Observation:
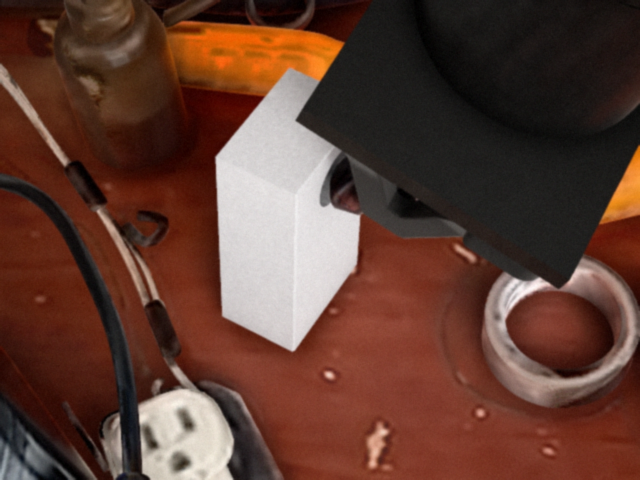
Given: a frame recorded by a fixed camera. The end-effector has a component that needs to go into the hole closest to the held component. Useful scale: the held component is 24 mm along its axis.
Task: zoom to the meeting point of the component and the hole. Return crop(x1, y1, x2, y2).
crop(270, 100, 390, 220)
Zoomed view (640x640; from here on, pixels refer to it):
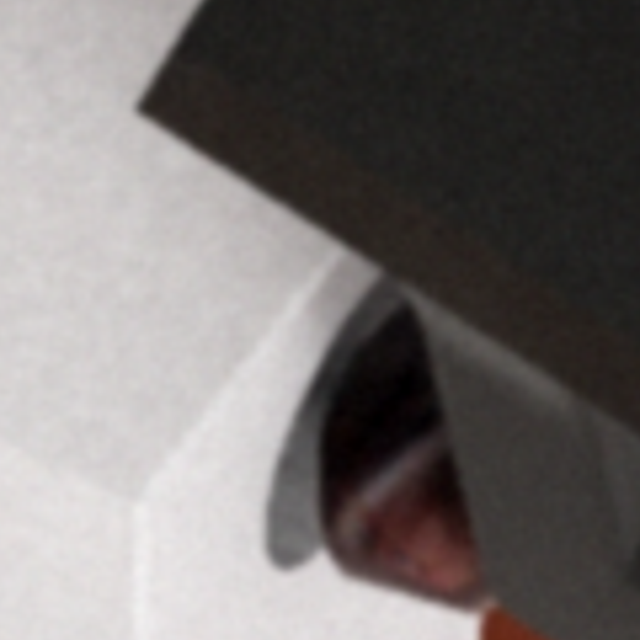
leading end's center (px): [373, 424]
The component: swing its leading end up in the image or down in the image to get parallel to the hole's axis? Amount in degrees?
7.0° up
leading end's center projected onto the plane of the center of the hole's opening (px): [344, 411]
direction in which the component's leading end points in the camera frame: [-0.88, -0.29, 0.37]
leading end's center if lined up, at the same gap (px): [385, 420]
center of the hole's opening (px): [356, 407]
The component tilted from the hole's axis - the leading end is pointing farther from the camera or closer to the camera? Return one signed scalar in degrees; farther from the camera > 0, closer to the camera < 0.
4.8
